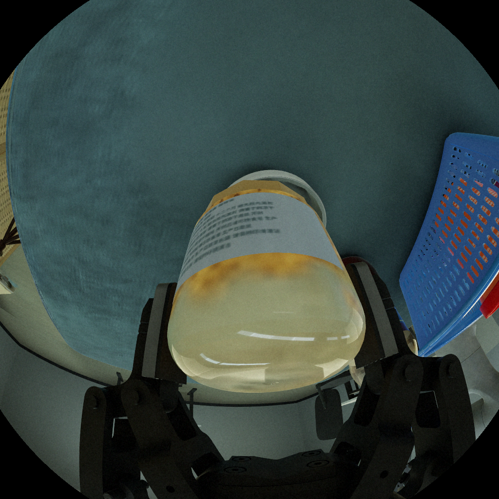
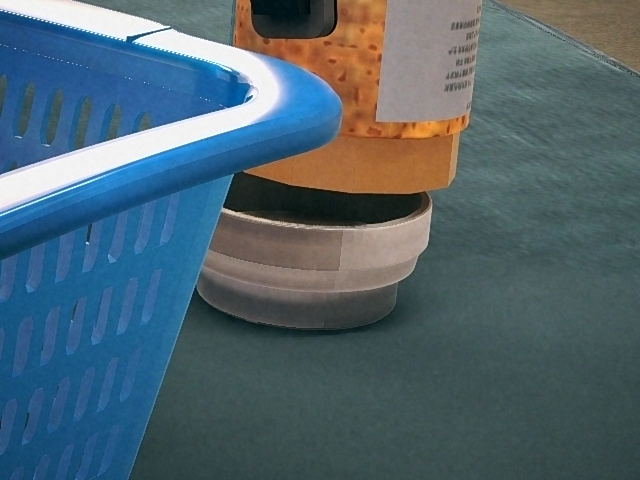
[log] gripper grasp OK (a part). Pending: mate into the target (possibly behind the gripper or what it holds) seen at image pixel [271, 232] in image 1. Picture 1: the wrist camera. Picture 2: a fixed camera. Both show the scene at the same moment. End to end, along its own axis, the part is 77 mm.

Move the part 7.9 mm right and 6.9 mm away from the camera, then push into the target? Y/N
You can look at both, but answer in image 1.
No. Tilt the part's rear end 4° right, pivoting on its leading end. Then make that move, and slide it straight in.

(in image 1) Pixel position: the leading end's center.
[257, 232]

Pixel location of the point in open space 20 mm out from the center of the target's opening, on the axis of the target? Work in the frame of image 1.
[278, 254]

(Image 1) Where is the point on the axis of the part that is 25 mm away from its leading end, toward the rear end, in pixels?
[260, 265]

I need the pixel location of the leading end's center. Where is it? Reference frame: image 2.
[341, 167]

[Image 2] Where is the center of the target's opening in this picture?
[305, 188]

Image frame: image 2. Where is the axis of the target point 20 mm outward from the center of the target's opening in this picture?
[311, 118]

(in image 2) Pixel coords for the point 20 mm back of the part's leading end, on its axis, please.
[348, 95]

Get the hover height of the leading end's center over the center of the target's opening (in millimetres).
5.8 mm

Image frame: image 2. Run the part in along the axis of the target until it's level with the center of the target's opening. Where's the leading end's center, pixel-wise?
[339, 187]

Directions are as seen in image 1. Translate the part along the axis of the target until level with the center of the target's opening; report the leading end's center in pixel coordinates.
[256, 227]

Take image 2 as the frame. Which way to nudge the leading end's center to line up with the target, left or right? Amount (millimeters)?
Left, 9.4 mm
